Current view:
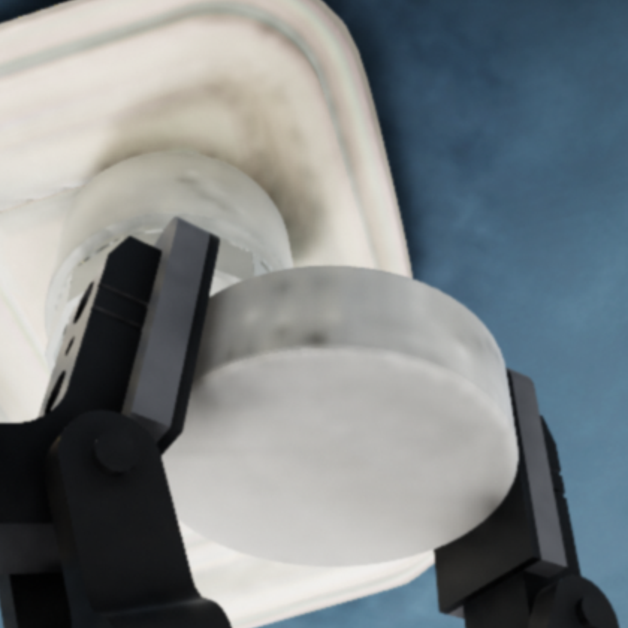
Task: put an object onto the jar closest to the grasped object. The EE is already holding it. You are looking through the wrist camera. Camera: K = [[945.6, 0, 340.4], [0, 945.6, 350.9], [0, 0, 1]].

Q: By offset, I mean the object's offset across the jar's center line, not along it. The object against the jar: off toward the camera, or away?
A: toward the camera
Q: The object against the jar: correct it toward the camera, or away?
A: away
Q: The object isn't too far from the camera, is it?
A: No, it isn't.
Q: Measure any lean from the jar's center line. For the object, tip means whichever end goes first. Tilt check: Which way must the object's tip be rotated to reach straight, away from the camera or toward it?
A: The tip must be rotated 11.9° away from the camera.
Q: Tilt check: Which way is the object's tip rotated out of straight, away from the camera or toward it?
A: The tip is rotated 11.9° toward the camera.
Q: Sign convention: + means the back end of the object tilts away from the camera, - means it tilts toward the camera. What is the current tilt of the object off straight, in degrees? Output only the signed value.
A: +11.9
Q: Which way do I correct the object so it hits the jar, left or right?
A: left
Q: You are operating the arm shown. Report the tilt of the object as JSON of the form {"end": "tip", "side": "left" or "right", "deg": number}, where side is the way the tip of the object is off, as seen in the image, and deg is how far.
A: {"end": "tip", "side": "right", "deg": 8.0}
